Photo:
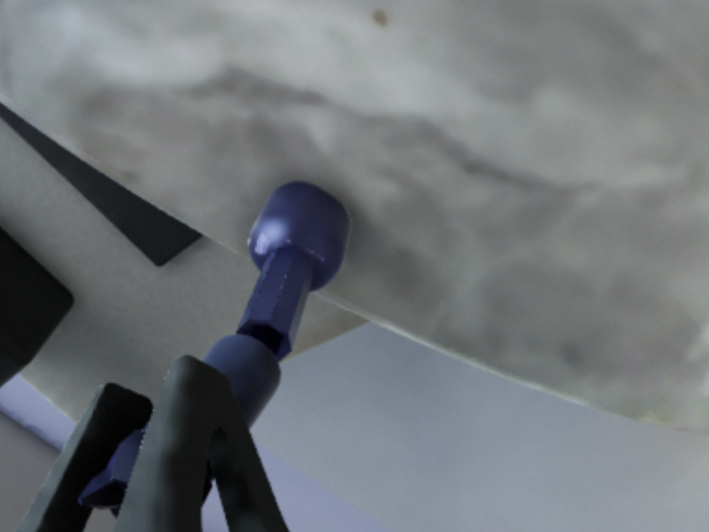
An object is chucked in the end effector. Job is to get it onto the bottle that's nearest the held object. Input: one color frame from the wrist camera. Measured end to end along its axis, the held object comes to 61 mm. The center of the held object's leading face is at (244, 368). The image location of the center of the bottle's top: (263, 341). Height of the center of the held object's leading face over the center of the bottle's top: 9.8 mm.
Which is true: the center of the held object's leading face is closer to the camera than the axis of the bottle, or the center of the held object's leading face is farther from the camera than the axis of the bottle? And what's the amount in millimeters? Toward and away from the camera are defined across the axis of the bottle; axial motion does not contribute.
Farther, 2 mm
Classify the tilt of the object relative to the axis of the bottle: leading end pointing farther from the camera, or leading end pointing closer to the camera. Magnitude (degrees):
Farther, 11°
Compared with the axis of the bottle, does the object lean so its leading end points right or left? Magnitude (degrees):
Right, 9°
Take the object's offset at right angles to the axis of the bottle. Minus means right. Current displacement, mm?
2 mm
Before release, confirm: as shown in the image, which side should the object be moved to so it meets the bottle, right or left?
Right
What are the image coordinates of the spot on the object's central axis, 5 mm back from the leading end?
(237, 378)
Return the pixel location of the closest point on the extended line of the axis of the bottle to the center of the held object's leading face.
(254, 366)
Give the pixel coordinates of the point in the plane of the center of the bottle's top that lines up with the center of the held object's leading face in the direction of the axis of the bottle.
(254, 344)
